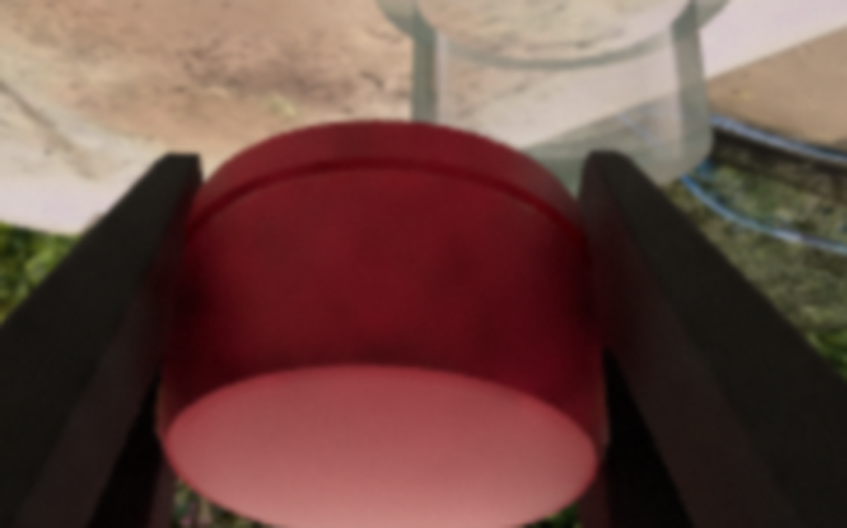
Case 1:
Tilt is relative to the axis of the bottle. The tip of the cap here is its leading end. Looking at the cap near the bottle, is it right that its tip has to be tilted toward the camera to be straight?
Yes
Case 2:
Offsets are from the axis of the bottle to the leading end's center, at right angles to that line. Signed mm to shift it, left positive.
-14.1 mm
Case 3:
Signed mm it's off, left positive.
14.1 mm
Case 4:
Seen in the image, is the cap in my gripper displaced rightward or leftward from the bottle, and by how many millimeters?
Leftward, 14.1 mm
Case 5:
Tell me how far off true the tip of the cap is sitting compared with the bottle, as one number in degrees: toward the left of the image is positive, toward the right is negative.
2°
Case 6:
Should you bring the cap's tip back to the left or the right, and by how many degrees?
The right, 2°
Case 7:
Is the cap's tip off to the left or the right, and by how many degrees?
The left, 2°
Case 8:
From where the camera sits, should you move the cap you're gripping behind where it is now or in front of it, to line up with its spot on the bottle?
Behind
